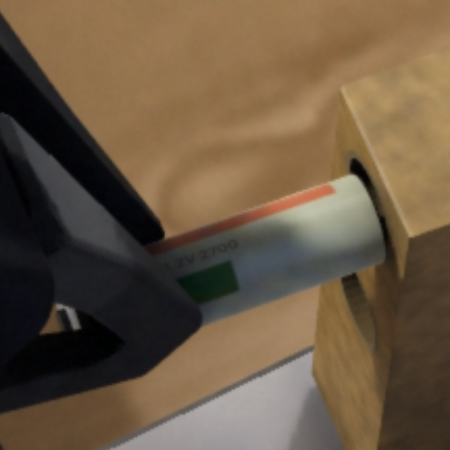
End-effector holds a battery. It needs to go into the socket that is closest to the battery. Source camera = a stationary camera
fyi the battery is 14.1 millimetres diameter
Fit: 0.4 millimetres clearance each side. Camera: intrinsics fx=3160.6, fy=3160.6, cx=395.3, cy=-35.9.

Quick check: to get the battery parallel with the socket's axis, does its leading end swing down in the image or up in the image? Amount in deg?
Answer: 0 degrees

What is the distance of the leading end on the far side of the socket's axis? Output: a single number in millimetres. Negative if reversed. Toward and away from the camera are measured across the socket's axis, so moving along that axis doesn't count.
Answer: -2

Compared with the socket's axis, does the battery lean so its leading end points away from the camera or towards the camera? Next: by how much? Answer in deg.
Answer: Away, 1 degree

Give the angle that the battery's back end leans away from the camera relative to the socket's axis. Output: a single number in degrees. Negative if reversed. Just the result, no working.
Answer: -1

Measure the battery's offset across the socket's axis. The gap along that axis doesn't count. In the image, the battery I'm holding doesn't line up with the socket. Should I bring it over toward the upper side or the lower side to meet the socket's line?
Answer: upper

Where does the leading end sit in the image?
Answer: (371, 217)

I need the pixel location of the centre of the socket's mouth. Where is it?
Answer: (369, 204)

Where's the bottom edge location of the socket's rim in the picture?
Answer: (385, 251)

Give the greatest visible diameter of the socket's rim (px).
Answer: 99 px

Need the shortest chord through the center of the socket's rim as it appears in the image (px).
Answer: 22 px

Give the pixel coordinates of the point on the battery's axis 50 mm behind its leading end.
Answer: (59, 326)

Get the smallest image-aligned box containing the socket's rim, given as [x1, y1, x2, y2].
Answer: [350, 158, 388, 251]

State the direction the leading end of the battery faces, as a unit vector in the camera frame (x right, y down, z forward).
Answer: [0.92, -0.30, 0.27]

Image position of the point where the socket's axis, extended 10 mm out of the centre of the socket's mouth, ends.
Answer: (308, 226)

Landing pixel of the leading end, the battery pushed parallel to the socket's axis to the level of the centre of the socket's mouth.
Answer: (375, 215)

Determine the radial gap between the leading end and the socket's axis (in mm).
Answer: 3 mm
